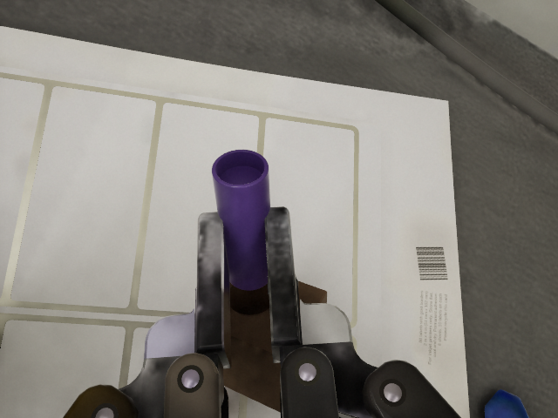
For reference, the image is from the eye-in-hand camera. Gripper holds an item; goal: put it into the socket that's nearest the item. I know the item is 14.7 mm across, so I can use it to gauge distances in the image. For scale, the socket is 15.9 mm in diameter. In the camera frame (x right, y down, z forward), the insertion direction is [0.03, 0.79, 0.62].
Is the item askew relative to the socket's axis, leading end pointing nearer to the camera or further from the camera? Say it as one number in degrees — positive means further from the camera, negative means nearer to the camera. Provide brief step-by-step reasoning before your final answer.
If it were straight, the item would be seen about 45° from end-on
It's seen about 36° from end-on
Its rear end leans 45 - 36 = 9° nearer to the camera, so its leading end points further from the camera
Final answer: +9
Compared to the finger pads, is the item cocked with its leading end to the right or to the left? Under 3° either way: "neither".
neither
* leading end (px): (249, 271)
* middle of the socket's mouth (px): (251, 295)
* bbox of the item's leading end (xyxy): [226, 252, 273, 290]
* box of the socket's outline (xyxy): [226, 278, 275, 314]
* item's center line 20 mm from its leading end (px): (246, 229)
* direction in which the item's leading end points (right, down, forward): [0.01, 0.68, 0.73]
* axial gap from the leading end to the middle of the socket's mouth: 10.6 mm
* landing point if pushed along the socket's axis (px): (252, 294)
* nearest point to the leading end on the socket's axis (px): (249, 272)
